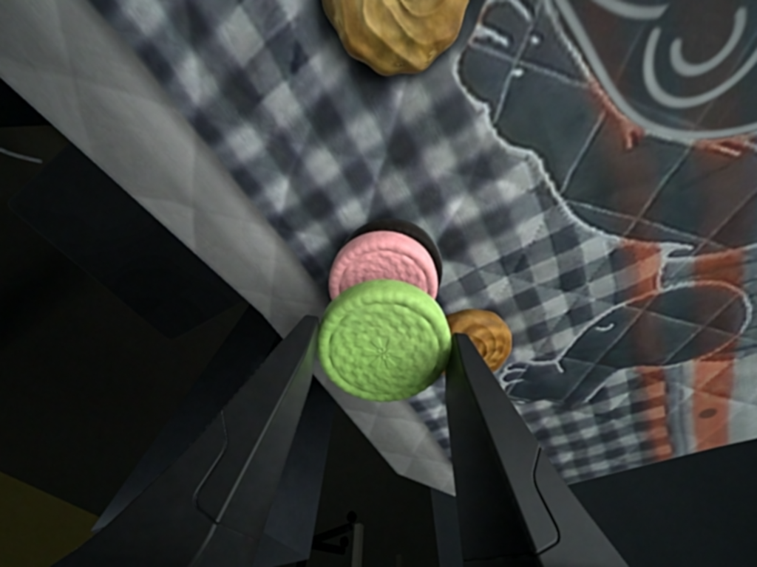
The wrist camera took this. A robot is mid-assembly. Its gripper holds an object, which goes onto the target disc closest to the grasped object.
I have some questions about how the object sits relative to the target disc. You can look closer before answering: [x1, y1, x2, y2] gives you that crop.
[270, 170, 490, 390]
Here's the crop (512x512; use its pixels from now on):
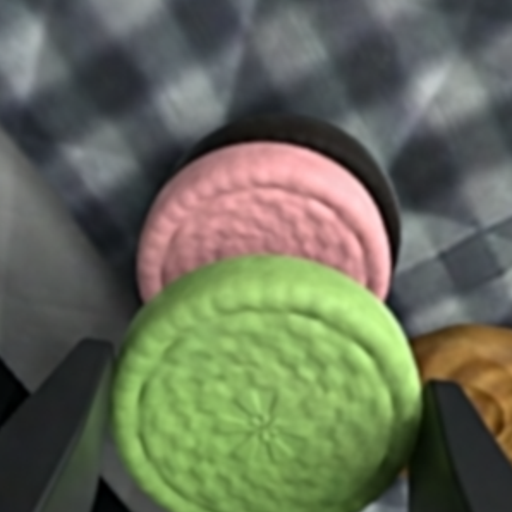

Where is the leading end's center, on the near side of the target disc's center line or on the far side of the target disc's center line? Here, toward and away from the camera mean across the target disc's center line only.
Far side

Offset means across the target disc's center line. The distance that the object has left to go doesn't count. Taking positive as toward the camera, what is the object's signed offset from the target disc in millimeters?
-8 mm

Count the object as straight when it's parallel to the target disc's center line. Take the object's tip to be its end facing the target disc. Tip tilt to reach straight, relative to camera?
6° toward the camera.

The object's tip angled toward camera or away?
away
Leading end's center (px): [264, 383]
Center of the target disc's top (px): [262, 285]
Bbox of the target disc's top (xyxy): [138, 169, 387, 382]
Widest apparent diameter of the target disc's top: 249 px
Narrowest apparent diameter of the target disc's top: 212 px
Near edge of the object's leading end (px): [265, 250]
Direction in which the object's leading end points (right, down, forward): [0.02, -0.40, 0.91]
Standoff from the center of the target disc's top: 13 mm
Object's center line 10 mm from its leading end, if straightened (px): [263, 433]
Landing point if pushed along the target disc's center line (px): [264, 328]
